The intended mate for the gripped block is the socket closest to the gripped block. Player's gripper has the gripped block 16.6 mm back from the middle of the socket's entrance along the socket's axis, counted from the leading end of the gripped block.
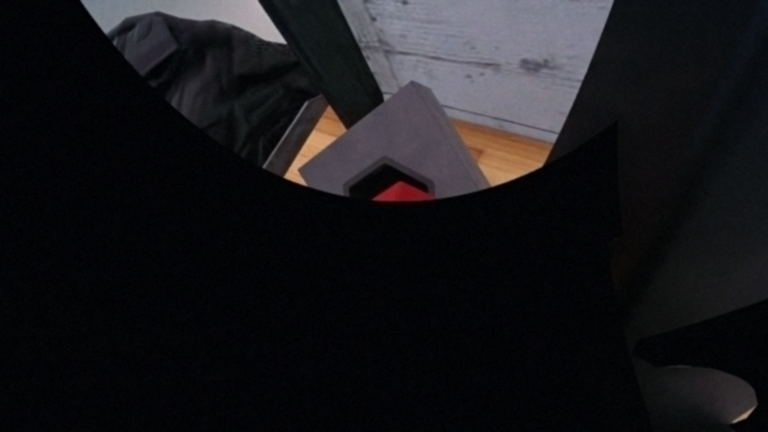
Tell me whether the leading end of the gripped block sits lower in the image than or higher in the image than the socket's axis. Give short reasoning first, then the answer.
Leading end at (404, 228), socket at (388, 210)
Gap along the axis ≈ 16.6 mm
Pushed straight in, it lands at (413, 218)
Its miss has a component of 6.7 px toward the bottom of the picture
Scale that way ≈ 2.0 px/mm
Offset = 6.7 / 2.0 = 3.4 mm
Answer: Lower

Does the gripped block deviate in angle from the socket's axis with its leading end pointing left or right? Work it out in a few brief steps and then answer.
Leading end at (404, 228)
10 mm back along its center line: (403, 236)
If it were straight, that would be at (397, 235)
The difference has a component of 5.5 px right
At about 2.36 px/mm, that's 5.5 / 2.36 = 2.3 mm
Its back end leans asin(2.3 / 10) = 13° that way, so its leading end points left
Answer: Left

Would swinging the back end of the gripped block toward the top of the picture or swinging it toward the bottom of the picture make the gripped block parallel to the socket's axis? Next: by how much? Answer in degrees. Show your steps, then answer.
Leading end at (404, 228)
10 mm back along its center line: (403, 236)
If it were straight, that would be at (397, 235)
The difference has a component of 0.9 px toward the bottom of the picture
At about 2.32 px/mm, that's 0.9 / 2.32 = 0.4 mm
Its back end leans asin(0.4 / 10) = 2° that way, so its leading end points toward the top of the picture
Answer: 2° up
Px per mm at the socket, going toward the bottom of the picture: 2.0
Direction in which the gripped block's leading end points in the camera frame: [0.09, -0.29, 0.95]
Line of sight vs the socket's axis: 23°
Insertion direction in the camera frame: [0.32, -0.24, 0.91]
